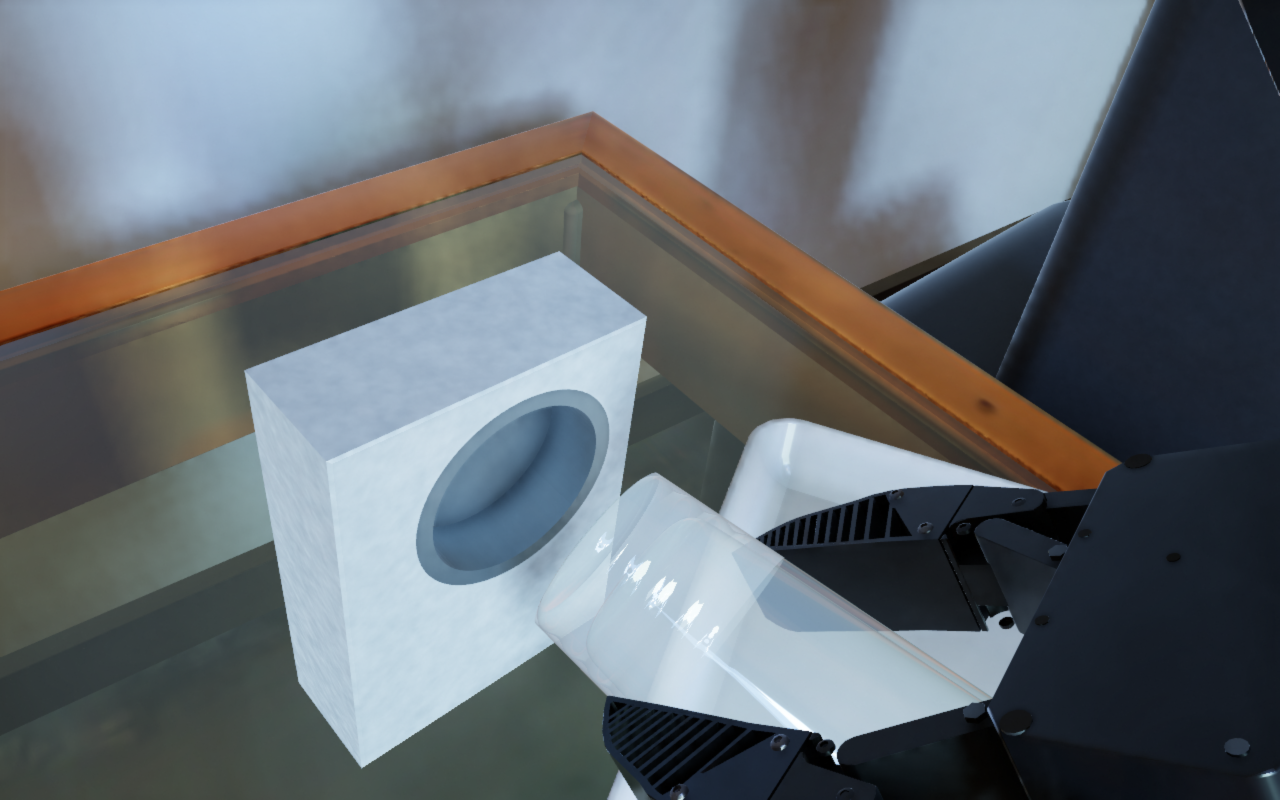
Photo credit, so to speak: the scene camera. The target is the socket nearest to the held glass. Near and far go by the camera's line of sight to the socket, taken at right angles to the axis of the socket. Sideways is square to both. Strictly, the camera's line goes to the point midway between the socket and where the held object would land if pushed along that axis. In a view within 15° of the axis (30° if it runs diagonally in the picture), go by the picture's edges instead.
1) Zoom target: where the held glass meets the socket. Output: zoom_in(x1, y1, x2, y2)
zoom_in(380, 150, 1030, 800)
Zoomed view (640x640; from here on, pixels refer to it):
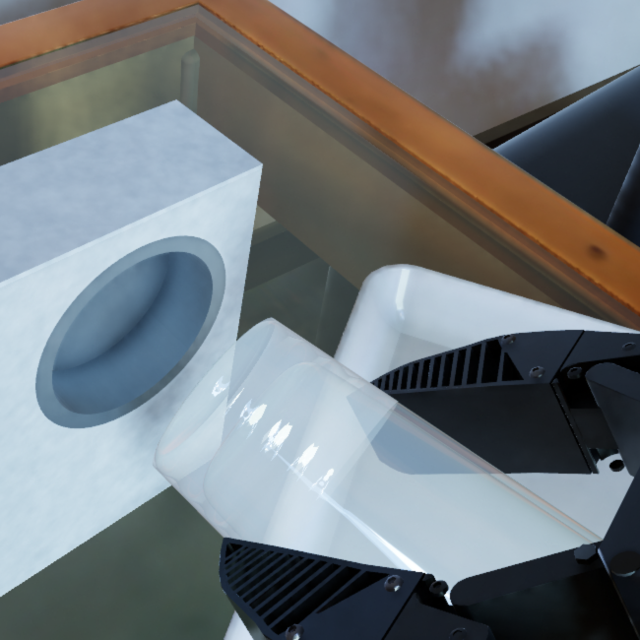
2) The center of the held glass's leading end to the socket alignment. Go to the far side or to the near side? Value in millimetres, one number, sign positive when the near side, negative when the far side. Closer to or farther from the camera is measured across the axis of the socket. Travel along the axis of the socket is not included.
2.4
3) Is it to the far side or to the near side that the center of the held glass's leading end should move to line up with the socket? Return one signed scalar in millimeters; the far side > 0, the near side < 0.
-2.4
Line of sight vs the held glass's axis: 80 deg
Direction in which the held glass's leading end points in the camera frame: [-0.77, -0.59, 0.23]
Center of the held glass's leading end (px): (212, 390)
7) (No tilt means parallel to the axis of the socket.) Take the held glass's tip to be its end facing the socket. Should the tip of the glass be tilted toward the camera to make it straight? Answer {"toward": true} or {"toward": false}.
{"toward": false}
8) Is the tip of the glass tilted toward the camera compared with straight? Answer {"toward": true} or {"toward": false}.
{"toward": true}
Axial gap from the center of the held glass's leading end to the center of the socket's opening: 27.1 mm
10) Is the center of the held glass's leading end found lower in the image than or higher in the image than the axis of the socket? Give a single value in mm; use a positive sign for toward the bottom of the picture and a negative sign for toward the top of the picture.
-3.4
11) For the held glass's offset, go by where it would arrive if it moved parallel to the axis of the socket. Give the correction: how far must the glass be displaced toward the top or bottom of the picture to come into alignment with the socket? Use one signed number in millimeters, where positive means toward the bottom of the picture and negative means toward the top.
+3.4 mm
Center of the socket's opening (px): (136, 335)
